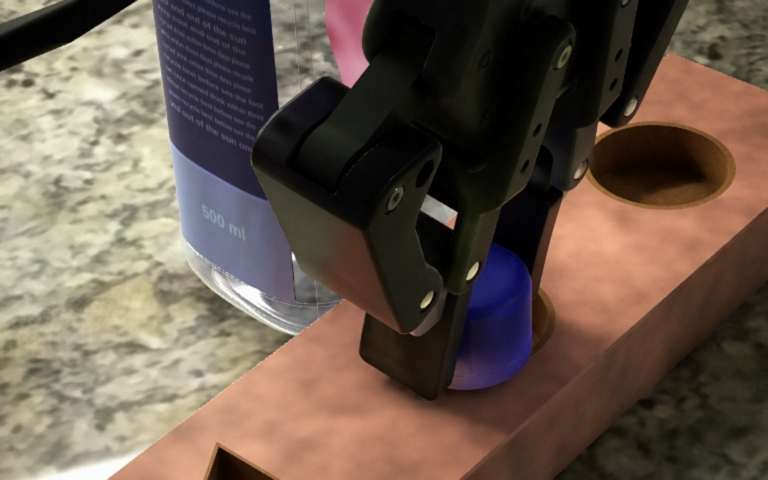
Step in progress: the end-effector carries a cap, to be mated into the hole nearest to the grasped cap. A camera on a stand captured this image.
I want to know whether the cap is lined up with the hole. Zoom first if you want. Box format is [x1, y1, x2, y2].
[320, 170, 630, 480]
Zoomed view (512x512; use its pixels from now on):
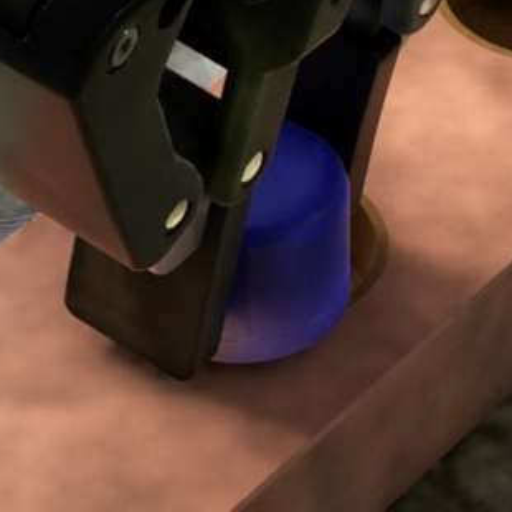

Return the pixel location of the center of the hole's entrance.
[249, 241]

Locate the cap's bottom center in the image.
[239, 291]

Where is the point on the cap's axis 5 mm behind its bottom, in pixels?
[239, 263]

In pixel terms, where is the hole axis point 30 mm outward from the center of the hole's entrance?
[251, 72]

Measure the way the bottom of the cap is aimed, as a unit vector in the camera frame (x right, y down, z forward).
[0.03, 0.80, 0.61]

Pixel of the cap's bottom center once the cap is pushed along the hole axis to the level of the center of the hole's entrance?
[239, 294]

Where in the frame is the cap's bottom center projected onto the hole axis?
[249, 238]

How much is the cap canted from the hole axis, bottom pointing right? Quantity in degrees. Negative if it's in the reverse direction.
1

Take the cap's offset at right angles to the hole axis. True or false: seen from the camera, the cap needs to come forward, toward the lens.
False
